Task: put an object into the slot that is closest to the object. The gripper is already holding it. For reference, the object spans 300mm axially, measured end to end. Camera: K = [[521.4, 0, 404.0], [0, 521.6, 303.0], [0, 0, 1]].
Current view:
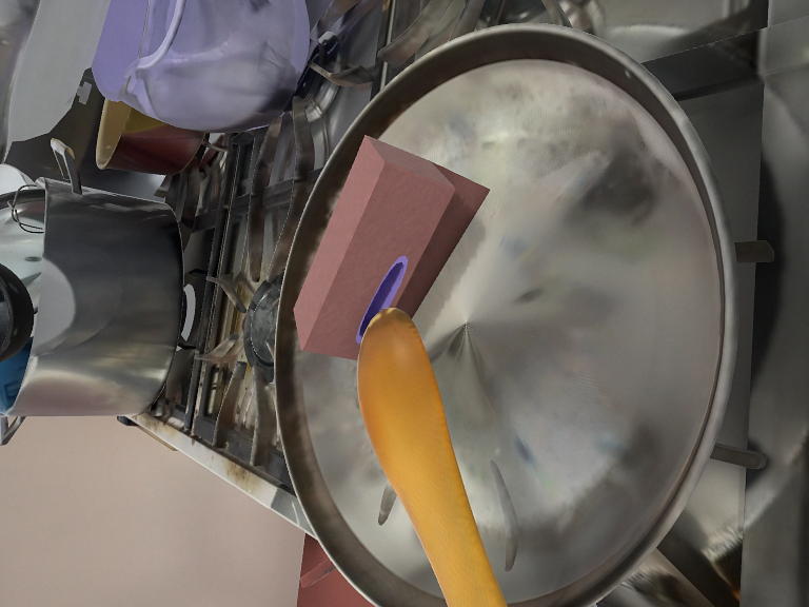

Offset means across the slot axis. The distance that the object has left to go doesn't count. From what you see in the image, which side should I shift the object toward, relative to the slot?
The right

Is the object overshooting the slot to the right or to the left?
left

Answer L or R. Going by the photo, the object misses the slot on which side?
L

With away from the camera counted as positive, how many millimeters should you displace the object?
4.3 mm

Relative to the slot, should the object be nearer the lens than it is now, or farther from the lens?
Farther
